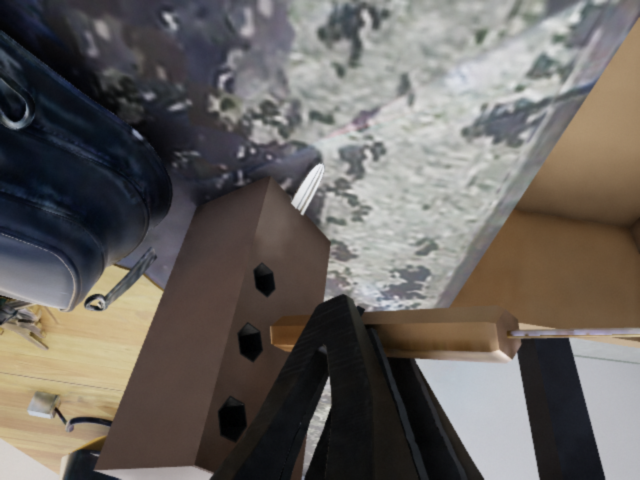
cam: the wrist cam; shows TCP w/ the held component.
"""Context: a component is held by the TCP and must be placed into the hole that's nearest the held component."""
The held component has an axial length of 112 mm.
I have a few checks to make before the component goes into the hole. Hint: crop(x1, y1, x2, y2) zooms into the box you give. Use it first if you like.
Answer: crop(230, 290, 330, 390)
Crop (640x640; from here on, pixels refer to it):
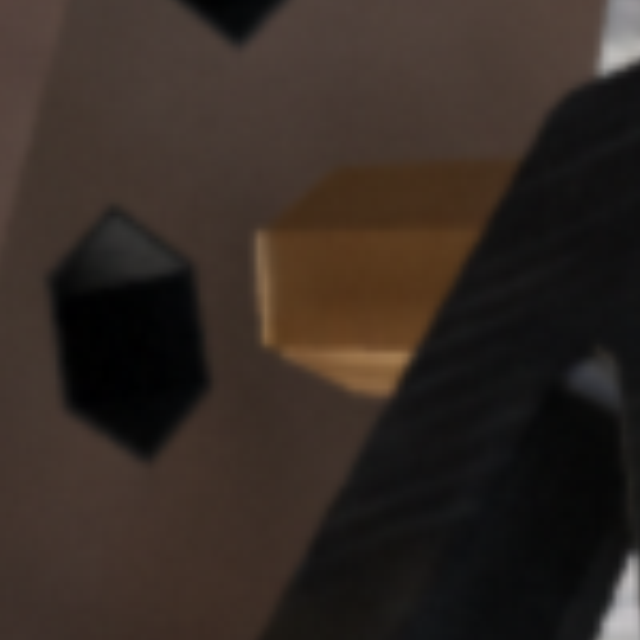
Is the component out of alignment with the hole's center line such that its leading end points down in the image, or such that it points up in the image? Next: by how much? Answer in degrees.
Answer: up, 7 degrees
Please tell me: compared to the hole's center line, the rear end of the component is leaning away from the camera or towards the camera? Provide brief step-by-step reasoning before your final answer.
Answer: If it were straight, the component would be seen about 54° from end-on
It's seen about 34° from end-on
Its rear end leans 54 - 34 = 20° towards the camera, so its leading end points away from the camera
Answer: towards
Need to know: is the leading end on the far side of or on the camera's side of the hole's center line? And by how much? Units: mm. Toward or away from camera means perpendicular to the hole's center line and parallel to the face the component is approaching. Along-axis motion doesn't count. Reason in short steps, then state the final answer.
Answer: Leading end at [329, 279], hole at [131, 333]
Gap along the axis ≈ 9.2 mm
Pushed straight in, it lands at [188, 309]
Its miss has a component of 61.1 px away from the camera
Scale that way ≈ 12.59 px/mm
Offset = 61.1 / 12.59 = 4.9 mm
Answer: far side, 4.9 mm
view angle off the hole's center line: 50 degrees
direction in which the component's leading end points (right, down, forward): [-0.62, 0.16, 0.77]
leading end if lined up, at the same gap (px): [274, 303]
